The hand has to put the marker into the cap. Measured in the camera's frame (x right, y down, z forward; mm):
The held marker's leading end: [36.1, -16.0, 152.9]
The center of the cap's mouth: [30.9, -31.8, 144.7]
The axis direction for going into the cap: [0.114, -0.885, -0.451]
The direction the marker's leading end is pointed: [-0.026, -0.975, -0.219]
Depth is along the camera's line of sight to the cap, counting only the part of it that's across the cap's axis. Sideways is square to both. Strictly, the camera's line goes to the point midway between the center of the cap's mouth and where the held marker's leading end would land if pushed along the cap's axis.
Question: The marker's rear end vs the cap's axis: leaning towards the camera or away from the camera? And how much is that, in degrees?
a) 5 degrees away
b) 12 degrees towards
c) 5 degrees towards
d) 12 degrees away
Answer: b

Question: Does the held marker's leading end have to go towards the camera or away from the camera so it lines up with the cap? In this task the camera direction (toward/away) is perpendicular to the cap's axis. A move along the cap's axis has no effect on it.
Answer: towards

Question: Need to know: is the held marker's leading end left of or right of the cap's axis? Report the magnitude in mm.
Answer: 6.9 mm right

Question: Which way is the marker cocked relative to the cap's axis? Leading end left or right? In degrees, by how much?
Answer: 11 degrees left
